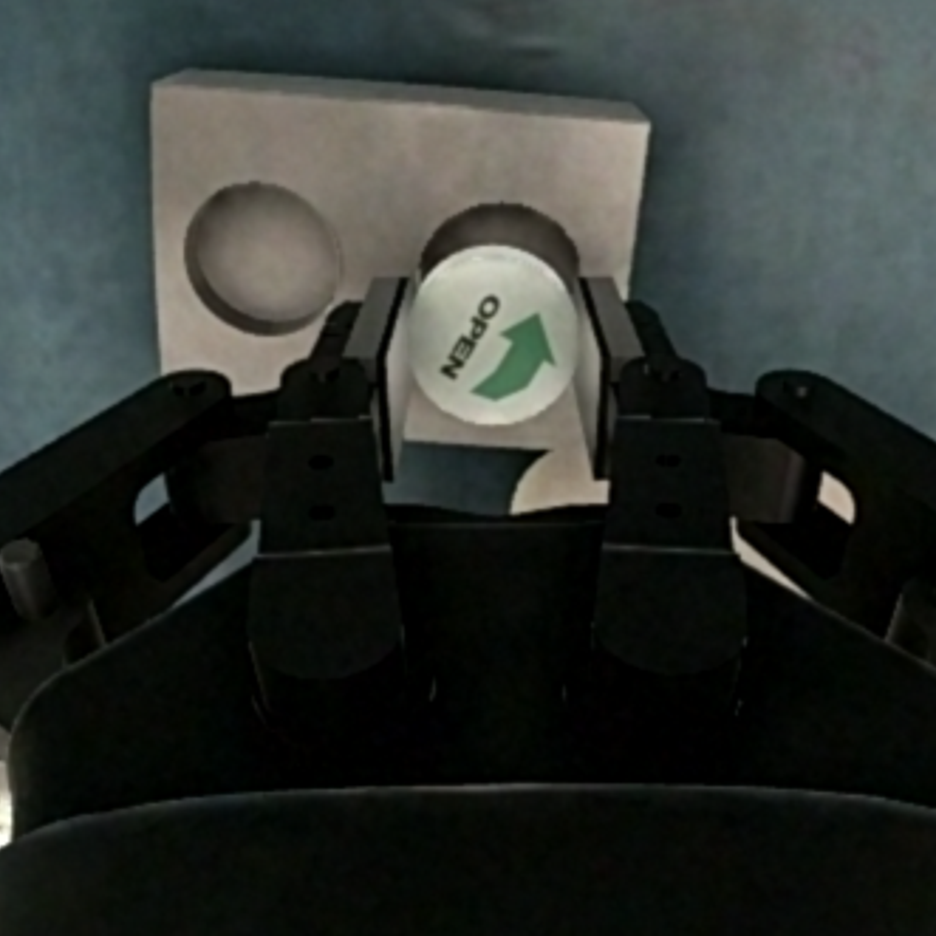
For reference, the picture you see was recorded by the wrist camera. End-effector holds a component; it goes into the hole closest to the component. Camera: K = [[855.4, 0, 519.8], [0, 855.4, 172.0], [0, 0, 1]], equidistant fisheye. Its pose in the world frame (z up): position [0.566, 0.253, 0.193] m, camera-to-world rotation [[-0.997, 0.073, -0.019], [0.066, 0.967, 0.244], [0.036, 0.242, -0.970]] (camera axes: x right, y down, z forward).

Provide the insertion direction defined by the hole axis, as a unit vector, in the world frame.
[0.00, 0.00, -1.00]
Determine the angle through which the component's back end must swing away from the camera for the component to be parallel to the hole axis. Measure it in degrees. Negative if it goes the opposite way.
12.5
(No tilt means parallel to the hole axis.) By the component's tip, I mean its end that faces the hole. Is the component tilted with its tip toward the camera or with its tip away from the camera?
It's tilted 12.5° with its tip away from the camera.
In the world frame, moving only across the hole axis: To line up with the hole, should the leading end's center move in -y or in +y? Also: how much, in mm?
2.5 mm -y
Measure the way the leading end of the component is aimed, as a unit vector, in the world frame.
[0.02, 0.22, -0.98]
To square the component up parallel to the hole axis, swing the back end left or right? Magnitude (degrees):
0.3° left
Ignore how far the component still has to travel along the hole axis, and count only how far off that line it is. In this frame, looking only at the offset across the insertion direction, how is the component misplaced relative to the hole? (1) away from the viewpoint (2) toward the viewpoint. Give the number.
1
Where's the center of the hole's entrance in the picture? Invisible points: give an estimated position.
(500, 282)
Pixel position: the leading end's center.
(492, 327)
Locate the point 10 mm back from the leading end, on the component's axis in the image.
(493, 338)
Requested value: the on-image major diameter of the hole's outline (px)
167
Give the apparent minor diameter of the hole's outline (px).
154
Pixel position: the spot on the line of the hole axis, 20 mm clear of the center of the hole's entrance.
(501, 320)
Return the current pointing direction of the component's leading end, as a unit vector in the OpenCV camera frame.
[-0.04, -0.03, 1.00]
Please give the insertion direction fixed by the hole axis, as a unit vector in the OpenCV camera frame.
[-0.04, -0.24, 0.97]
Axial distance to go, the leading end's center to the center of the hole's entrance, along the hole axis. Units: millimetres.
17.1 mm
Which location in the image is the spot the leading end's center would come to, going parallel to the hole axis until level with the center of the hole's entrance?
(492, 293)
